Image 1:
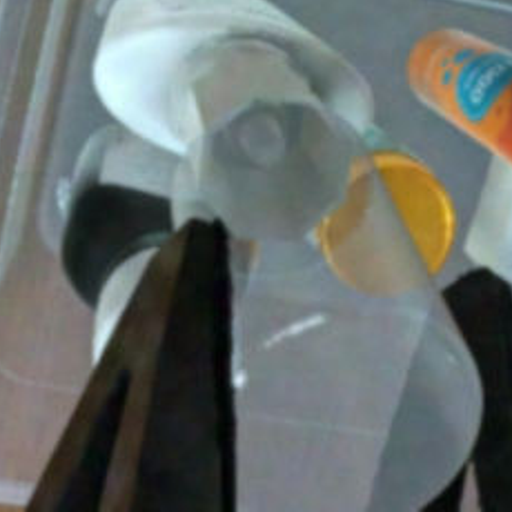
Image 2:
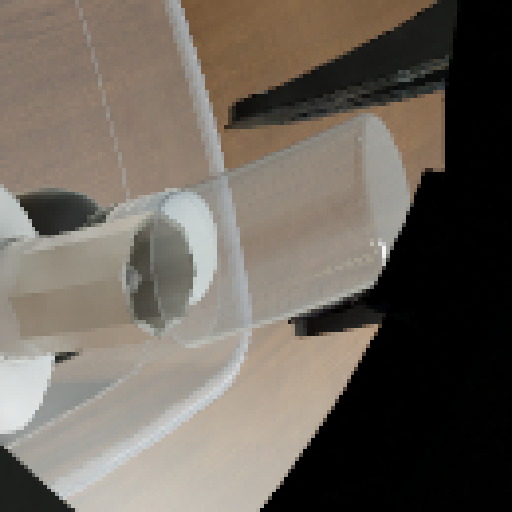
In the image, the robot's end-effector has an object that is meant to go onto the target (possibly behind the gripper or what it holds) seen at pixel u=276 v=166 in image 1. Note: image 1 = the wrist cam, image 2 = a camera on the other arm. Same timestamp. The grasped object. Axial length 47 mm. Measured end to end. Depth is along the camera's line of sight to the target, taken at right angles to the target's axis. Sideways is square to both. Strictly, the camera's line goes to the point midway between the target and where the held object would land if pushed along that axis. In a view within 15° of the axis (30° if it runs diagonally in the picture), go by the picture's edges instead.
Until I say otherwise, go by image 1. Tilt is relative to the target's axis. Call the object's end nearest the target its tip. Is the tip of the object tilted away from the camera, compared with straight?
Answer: No
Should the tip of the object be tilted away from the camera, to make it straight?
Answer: Yes
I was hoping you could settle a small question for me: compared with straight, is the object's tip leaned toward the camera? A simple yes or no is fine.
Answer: Yes
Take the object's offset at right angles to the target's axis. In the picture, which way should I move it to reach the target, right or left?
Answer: right
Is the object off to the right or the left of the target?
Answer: It's off to the left.
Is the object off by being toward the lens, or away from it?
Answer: Away from the lens, 1.4 mm.
